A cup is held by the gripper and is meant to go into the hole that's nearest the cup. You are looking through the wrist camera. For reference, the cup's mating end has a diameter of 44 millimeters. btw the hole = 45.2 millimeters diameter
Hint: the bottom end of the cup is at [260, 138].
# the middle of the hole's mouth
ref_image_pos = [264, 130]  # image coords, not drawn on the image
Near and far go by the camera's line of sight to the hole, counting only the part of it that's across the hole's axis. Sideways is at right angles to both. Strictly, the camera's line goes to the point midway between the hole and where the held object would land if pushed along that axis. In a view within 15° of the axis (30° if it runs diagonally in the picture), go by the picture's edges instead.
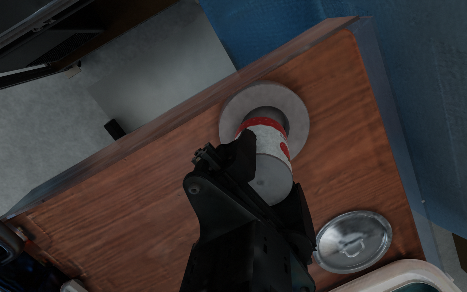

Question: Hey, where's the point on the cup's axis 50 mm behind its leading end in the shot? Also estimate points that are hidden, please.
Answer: [259, 173]
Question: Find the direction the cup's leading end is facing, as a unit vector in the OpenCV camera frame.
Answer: [0.10, -0.51, 0.86]
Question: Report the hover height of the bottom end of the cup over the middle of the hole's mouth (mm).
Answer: 15 mm
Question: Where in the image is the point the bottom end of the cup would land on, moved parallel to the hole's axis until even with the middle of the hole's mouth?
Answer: [257, 132]
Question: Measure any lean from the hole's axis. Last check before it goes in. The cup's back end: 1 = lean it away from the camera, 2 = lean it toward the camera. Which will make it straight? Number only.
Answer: 2
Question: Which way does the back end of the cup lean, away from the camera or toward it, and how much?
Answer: Away from the camera, 2 degrees.
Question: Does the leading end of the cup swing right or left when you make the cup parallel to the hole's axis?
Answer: Left
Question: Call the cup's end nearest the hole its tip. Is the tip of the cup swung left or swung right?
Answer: It's swung right.
